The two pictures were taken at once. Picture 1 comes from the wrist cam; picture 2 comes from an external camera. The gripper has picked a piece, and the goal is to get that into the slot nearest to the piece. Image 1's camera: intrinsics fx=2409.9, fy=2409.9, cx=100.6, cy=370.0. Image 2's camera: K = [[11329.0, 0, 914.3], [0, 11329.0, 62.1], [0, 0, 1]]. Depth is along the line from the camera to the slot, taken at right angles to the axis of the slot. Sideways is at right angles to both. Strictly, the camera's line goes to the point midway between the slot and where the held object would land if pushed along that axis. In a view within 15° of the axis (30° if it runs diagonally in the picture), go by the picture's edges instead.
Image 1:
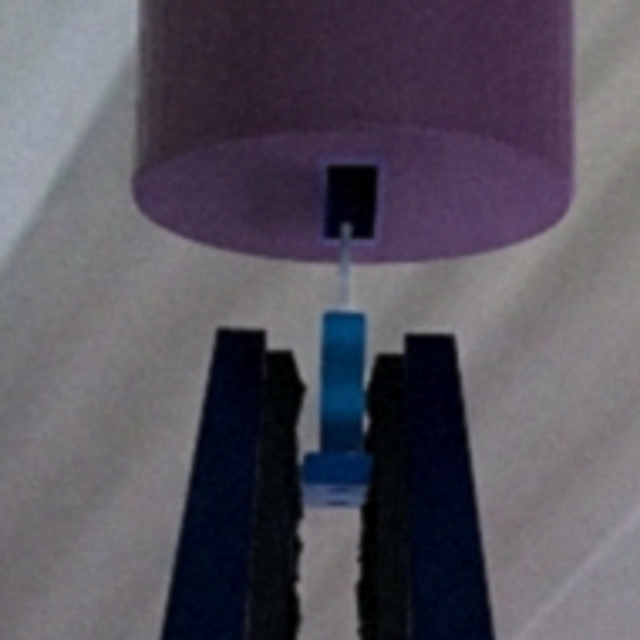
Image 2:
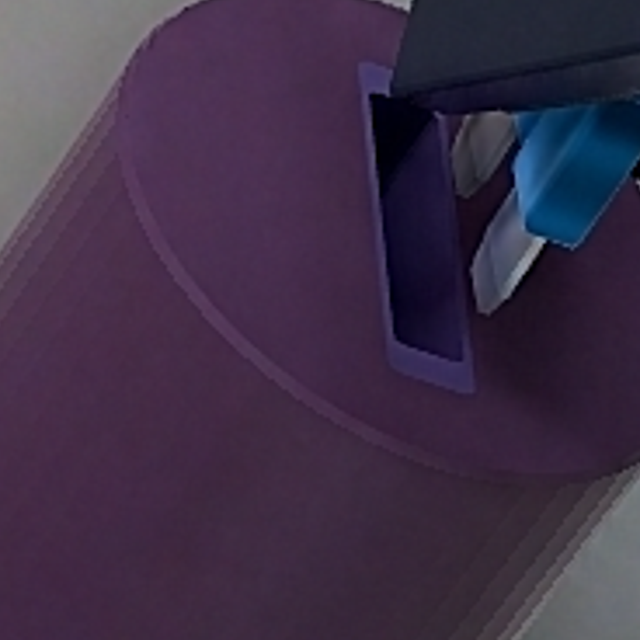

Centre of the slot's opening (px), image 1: (350, 203)
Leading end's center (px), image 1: (344, 241)
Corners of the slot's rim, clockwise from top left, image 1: (323, 164), (379, 165), (374, 239), (323, 238)
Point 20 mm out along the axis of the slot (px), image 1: (343, 462)
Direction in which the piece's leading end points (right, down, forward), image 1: [0.04, -0.99, 0.14]
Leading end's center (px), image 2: (468, 233)
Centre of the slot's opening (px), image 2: (416, 225)
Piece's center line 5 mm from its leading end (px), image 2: (515, 161)
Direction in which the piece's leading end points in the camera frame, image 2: [-0.48, 0.73, 0.49]
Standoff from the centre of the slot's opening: 4 mm
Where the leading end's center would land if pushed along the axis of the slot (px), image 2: (428, 290)
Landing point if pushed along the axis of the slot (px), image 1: (346, 185)

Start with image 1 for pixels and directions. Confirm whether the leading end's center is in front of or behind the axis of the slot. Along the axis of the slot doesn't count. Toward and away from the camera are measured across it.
In front

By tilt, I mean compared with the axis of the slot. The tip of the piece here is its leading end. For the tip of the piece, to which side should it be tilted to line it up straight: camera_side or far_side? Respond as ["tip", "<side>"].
["tip", "far_side"]

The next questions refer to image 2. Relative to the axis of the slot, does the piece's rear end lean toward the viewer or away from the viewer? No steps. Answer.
Away
